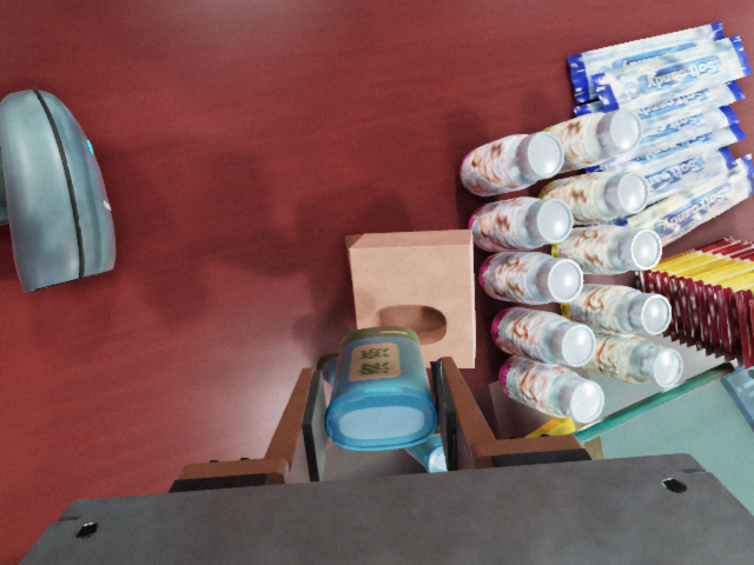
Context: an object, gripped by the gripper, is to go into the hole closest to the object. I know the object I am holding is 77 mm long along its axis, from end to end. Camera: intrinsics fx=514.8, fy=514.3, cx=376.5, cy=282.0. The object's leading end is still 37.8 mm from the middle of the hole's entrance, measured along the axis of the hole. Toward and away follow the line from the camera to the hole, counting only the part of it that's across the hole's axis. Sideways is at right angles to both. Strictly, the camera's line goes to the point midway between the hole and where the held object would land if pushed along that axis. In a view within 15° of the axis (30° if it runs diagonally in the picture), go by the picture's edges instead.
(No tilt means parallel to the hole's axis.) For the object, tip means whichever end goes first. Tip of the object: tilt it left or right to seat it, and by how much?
Right by 9.3°

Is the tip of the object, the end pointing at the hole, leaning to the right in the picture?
No

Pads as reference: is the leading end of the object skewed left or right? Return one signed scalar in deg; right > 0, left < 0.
0.3

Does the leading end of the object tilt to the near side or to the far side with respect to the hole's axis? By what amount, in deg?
far side, 8.5 deg

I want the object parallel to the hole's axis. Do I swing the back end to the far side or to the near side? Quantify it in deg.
far side, 8.5 deg

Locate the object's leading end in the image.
(380, 346)

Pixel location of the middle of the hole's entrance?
(408, 325)

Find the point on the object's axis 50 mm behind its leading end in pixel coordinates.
(380, 390)

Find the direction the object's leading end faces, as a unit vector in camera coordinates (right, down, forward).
[0.00, -0.23, 0.97]

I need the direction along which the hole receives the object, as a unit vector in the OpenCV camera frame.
[0.20, -0.30, 0.93]

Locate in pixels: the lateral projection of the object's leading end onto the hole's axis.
(397, 354)

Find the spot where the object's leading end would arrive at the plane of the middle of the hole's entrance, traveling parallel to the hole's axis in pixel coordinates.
(393, 319)
